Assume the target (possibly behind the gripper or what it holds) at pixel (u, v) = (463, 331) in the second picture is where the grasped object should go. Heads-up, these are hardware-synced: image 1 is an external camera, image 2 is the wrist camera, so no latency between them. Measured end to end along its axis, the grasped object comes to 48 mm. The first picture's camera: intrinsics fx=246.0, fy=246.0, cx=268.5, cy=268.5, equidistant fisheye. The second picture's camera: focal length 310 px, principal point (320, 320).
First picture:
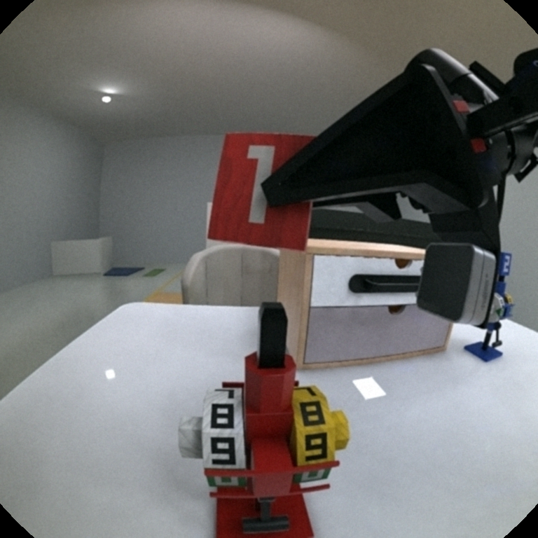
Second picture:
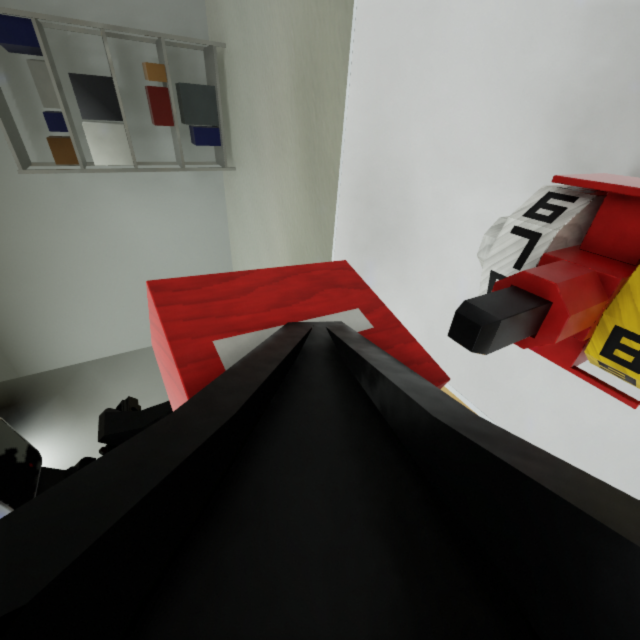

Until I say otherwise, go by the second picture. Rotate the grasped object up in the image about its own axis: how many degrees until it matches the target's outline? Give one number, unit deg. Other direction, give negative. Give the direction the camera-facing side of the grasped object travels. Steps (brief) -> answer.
Across its leading end, its midline runs from (334, 285) to (427, 401)
Matched to the target, that would run from (329, 297) to (436, 389)
So it's rolled about 13° down in the image
Answer: 13
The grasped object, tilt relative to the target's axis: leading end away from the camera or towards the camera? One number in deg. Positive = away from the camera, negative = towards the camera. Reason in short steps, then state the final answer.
If it were straight, the grasped object would be seen about 55° from end-on
It's seen about 47° from end-on
Its tail end leans 55 - 47 = 8° towards the camera, so its leading end points away from the camera
Answer: 8
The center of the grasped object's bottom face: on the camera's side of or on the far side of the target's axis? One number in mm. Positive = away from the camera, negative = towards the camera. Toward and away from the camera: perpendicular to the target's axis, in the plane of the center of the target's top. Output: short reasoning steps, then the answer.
The second picture: leading end at (374, 336), target at (463, 331)
The first picture: leading end at (258, 245), target at (272, 304)
Let g be the gap along the axis, d the offset away from the second picture's camera, and s the offset downward in the second picture
s ≈ -6.0 mm
In the second picture it looks 19.8 mm out along the axis: 0.66 g + 0.75 d + 0.04 s = 19.8
In the first picture it looks 24.5 mm out along the axis: 0.95 g - 0.25 d - 0.18 s = 24.5
Solving: g = 25.7 mm, d = 4.1 mm
Answer: 4.1
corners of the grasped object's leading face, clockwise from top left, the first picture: (206, 238), (304, 250), (306, 252), (223, 242)
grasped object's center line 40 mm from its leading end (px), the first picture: (271, 158)
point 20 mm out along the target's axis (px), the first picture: (275, 259)
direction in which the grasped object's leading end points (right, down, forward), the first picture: [-0.13, 0.99, 0.05]
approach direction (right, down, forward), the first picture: [-0.04, 0.98, 0.17]
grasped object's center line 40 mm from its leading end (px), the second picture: (222, 383)
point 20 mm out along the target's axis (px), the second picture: (409, 350)
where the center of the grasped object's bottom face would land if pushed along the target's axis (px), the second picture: (444, 314)
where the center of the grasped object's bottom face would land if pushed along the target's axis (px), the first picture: (256, 303)
